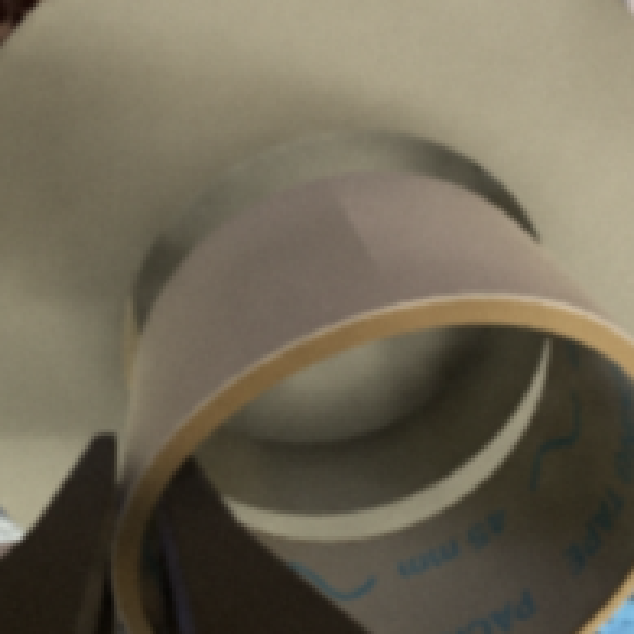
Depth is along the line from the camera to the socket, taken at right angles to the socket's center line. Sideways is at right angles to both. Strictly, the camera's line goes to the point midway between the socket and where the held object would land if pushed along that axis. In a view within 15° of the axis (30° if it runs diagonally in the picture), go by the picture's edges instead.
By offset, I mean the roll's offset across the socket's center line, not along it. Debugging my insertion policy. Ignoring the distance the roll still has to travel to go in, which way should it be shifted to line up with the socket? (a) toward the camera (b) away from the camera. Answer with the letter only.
a
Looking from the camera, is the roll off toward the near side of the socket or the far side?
Far side
